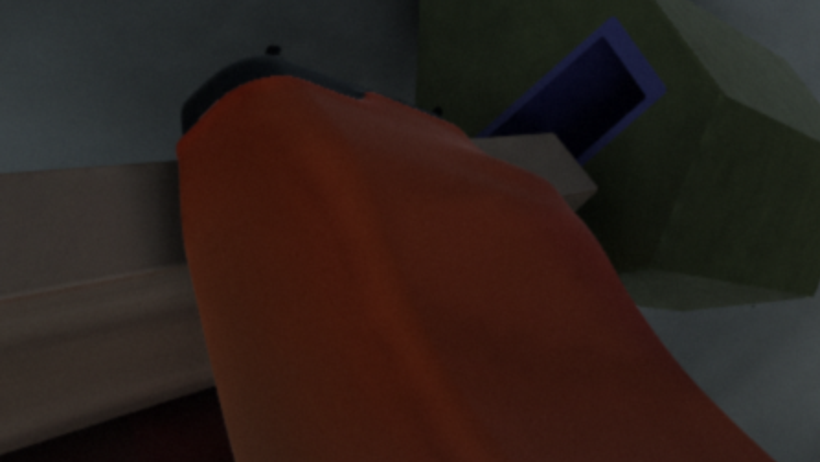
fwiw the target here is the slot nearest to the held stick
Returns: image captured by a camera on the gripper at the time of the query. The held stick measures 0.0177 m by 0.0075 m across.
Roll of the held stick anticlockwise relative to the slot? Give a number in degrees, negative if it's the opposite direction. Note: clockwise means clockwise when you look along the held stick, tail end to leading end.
1.8

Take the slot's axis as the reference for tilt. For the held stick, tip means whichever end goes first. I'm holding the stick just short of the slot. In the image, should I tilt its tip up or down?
Down

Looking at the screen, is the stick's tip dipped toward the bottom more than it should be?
No

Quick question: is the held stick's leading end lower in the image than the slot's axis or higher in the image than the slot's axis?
lower

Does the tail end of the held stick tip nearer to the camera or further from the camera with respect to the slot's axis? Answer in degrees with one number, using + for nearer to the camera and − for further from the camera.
8.0
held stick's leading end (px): (515, 217)
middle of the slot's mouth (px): (557, 125)
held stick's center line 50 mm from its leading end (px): (199, 283)
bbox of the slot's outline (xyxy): [472, 35, 647, 214]
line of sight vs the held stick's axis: 24.9°
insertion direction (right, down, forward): [0.49, 0.19, 0.85]
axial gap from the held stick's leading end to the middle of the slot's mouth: 4.0 mm
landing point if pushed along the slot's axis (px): (535, 222)
